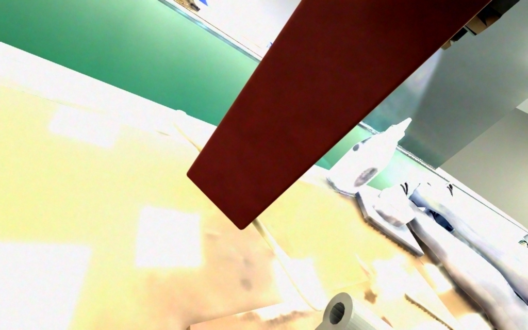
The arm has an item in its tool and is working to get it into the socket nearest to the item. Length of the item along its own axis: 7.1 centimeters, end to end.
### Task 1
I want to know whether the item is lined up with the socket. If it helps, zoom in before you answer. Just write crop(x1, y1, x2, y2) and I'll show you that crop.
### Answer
crop(220, 180, 370, 330)
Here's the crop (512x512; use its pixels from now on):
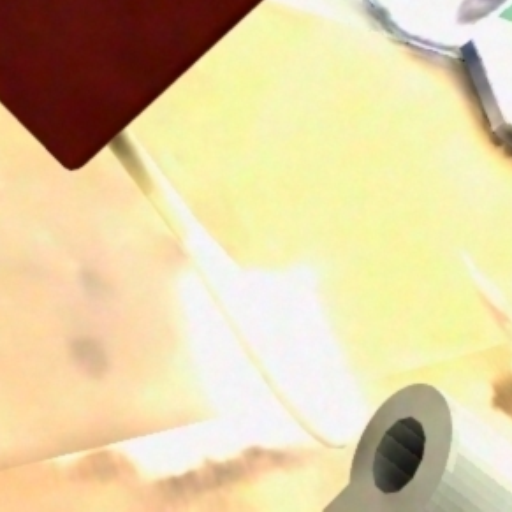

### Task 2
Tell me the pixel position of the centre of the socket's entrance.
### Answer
(398, 454)

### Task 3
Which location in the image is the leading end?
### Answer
(344, 443)

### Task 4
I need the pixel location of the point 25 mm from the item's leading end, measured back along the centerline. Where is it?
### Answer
(169, 207)

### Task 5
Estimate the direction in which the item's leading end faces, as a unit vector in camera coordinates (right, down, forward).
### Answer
[0.59, 0.80, 0.01]

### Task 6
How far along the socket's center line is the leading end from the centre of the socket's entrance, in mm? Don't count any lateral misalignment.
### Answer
3.3 mm

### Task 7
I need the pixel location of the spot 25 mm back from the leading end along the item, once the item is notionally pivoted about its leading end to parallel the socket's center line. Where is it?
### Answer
(112, 263)

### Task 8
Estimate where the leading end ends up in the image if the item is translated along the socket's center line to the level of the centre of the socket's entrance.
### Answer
(375, 466)

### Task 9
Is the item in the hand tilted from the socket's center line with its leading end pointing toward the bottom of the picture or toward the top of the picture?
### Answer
down

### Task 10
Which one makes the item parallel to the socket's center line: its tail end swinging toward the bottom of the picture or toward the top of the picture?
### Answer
down

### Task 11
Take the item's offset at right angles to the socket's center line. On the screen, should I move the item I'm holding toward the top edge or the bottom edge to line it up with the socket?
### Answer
top

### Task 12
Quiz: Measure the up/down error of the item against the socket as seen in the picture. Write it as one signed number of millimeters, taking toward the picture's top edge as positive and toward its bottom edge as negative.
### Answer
-1.9 mm

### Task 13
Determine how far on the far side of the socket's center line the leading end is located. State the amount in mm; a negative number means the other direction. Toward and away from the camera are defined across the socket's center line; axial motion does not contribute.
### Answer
2.1

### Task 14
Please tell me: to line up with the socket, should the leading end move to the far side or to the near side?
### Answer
near side
